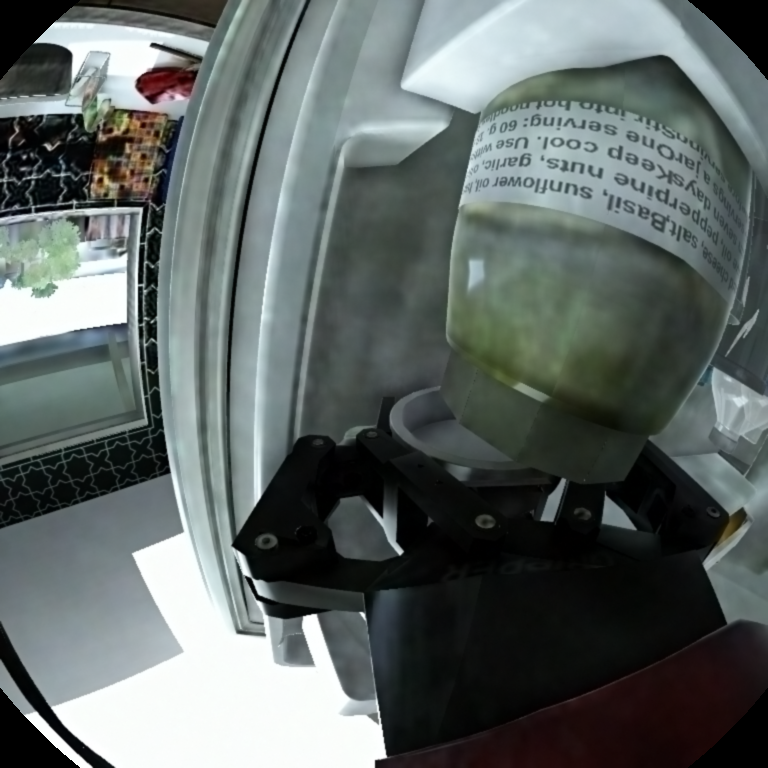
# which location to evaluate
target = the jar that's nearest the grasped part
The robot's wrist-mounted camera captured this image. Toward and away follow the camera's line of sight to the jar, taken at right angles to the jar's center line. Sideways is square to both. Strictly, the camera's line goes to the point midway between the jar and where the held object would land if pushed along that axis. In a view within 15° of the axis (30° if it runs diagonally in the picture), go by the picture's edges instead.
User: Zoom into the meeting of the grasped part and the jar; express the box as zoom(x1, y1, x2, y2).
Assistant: zoom(310, 300, 670, 660)
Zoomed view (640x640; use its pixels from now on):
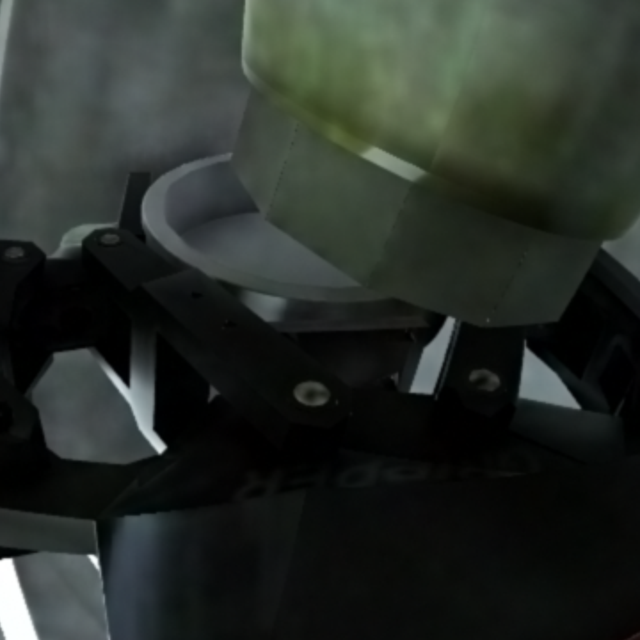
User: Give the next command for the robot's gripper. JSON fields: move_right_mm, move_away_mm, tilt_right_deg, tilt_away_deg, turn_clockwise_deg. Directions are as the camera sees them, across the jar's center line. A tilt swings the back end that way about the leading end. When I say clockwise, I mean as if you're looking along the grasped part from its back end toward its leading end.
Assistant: {"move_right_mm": 19.4, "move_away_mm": -21.6, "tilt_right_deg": -12, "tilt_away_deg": -1, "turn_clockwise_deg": 0}
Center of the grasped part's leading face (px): (306, 207)
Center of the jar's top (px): (409, 207)
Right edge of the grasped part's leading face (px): (468, 240)
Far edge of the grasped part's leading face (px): (336, 157)
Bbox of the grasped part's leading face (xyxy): [141, 151, 466, 300]
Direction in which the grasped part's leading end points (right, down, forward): [0.01, -0.94, -0.34]
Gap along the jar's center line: 18 mm
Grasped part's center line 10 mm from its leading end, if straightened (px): (292, 244)
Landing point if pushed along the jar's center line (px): (333, 137)
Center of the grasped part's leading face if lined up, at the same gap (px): (372, 286)
